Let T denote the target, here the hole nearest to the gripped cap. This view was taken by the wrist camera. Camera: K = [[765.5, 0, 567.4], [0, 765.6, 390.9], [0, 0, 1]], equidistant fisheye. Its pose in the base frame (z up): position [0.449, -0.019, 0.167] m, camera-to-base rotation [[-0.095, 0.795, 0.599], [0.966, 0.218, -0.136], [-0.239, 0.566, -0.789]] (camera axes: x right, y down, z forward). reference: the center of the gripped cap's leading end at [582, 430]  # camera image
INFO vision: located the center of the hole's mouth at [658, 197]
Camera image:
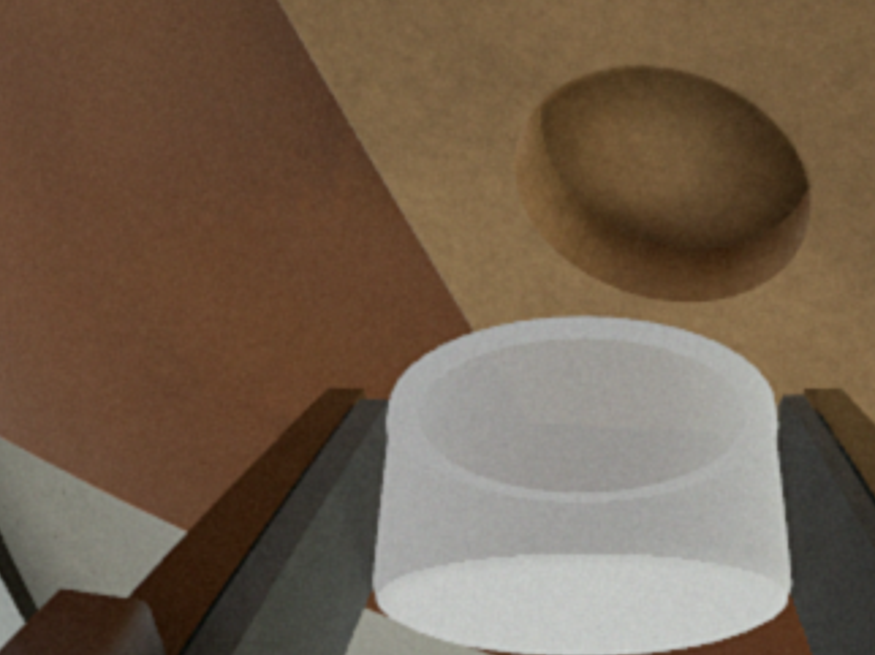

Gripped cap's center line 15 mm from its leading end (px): [582, 567]
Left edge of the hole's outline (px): [514, 153]
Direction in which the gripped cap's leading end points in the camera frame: [0.01, -0.86, 0.50]
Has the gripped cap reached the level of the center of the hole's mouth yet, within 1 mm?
No
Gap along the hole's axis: 38.1 mm
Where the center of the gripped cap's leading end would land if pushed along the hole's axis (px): [657, 197]
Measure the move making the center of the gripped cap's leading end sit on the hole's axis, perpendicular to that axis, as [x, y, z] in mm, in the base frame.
[0.0, 0.1, 0.0]
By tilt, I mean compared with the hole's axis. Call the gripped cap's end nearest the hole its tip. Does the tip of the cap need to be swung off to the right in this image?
Yes.
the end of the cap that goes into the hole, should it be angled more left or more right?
right
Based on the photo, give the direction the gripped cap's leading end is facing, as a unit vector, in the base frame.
[-0.38, -0.25, -0.89]
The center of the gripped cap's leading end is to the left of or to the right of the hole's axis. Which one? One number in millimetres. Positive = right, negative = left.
-0.1
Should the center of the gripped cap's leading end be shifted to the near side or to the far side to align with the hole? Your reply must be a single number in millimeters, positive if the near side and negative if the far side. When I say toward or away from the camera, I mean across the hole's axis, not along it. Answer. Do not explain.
0.1
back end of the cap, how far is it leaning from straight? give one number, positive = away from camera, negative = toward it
+1.9°
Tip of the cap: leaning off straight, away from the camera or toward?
Toward
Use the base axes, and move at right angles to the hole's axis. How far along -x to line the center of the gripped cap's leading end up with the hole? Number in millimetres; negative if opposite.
0.0
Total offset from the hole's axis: 0.1 mm
